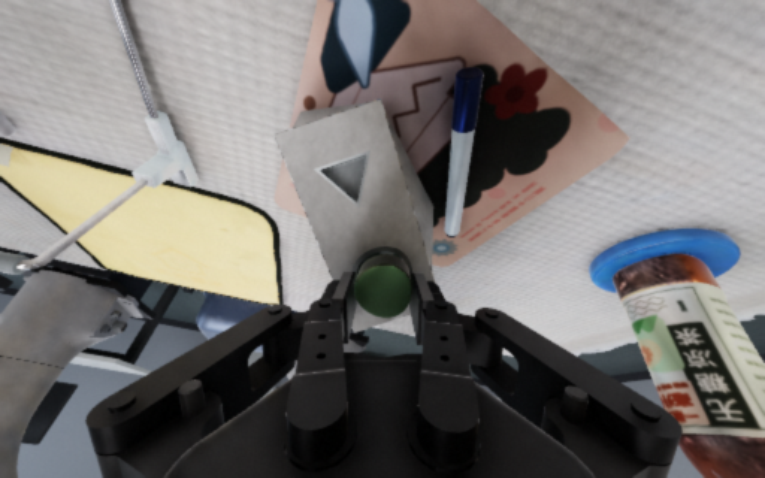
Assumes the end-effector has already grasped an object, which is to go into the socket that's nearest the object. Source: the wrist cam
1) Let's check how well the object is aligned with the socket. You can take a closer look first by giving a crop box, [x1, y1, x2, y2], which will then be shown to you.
[290, 210, 440, 360]
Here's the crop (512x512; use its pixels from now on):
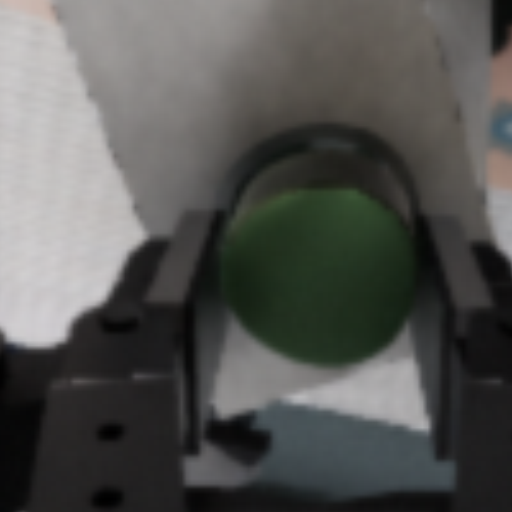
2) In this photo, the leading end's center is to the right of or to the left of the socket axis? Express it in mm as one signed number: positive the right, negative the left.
0.8
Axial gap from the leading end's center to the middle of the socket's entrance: 7.2 mm
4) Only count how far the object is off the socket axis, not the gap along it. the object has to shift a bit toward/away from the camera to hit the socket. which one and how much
away, 1.6 mm
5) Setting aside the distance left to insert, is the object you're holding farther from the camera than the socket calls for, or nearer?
Nearer
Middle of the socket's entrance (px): (318, 223)
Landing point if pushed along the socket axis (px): (321, 214)
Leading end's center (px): (324, 230)
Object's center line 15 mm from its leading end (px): (324, 269)
